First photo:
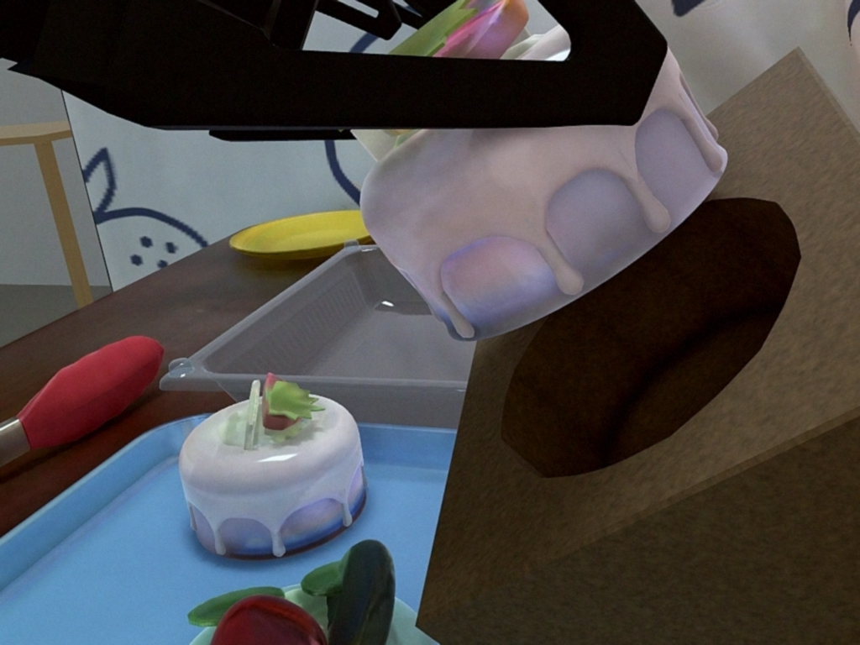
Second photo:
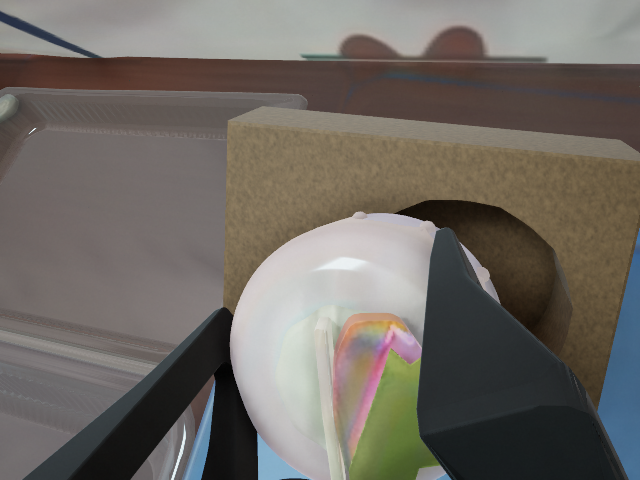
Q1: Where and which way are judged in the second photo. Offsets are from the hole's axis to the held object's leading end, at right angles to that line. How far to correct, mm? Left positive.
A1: -18.2 mm
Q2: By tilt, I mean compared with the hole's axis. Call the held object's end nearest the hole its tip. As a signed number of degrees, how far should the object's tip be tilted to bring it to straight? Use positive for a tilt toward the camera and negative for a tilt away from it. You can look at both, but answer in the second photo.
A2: +7°
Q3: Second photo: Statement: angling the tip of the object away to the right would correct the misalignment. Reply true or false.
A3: false
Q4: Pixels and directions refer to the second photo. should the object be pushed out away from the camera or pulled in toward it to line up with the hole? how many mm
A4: pulled in toward the camera, 2.0 mm
